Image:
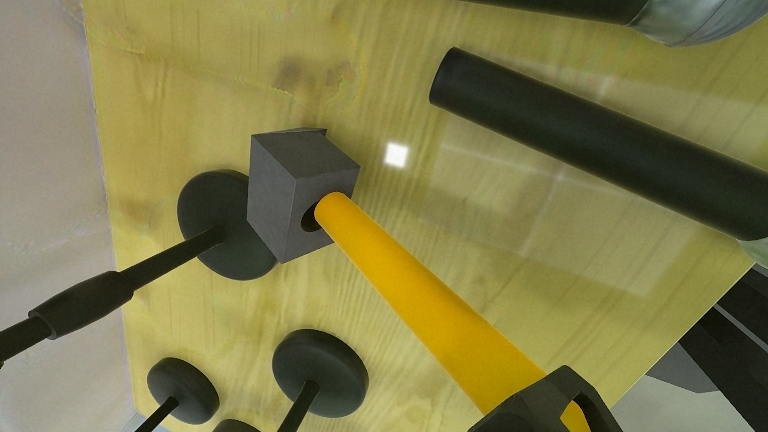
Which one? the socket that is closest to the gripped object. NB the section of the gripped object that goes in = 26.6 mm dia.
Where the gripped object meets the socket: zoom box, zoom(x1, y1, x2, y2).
zoom(230, 140, 420, 330)
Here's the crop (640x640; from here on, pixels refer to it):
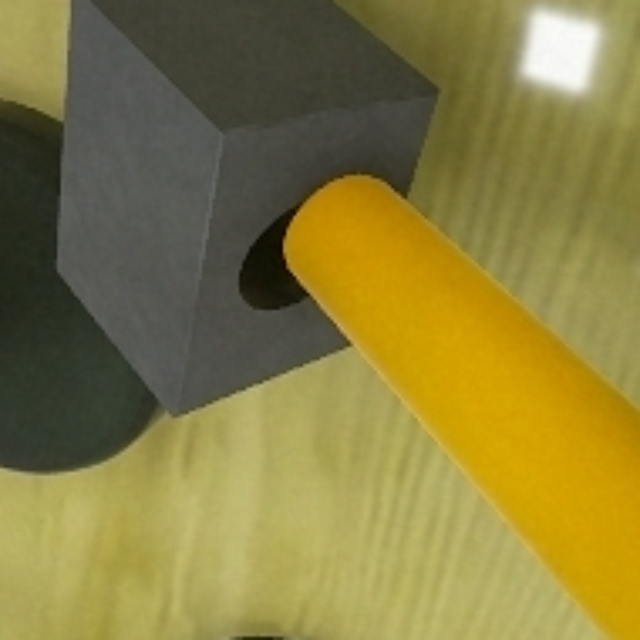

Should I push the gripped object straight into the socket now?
Not yet. Move the gripped object 9 mm to the left and 2 mm away from the viewer. Then slide it straight in.

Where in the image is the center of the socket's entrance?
[301, 254]

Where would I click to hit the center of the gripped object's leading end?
[333, 221]

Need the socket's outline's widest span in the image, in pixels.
145 px

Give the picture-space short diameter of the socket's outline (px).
81 px

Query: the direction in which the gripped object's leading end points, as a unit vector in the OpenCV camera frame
[-0.67, -0.61, 0.43]

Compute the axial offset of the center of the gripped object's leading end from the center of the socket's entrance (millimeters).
1 mm

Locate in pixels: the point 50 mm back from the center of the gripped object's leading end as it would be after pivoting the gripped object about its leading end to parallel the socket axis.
[508, 394]

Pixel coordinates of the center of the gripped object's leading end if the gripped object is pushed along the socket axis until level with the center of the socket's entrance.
[330, 219]
